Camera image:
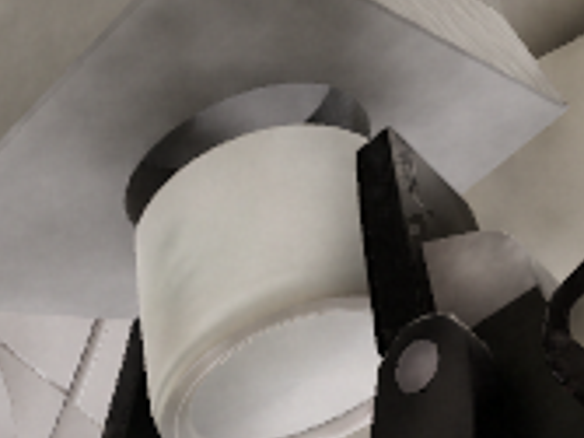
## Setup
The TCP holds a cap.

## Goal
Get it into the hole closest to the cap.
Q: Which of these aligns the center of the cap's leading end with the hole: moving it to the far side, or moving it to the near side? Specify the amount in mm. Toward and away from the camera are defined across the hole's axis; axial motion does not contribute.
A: 2.0 mm to the far side
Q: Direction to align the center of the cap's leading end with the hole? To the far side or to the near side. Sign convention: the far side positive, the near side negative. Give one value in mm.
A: 2.0
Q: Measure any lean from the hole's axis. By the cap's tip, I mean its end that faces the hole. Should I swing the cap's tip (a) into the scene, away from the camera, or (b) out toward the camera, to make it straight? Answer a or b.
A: b
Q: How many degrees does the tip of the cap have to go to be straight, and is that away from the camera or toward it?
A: 7°, toward the camera
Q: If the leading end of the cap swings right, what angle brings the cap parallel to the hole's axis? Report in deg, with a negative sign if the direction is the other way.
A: -4
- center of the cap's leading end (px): (273, 216)
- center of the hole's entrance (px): (255, 170)
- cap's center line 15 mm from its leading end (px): (295, 302)
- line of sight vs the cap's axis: 57 deg
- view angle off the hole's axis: 60 deg
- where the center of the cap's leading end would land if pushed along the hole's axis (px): (254, 164)
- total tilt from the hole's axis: 8 deg
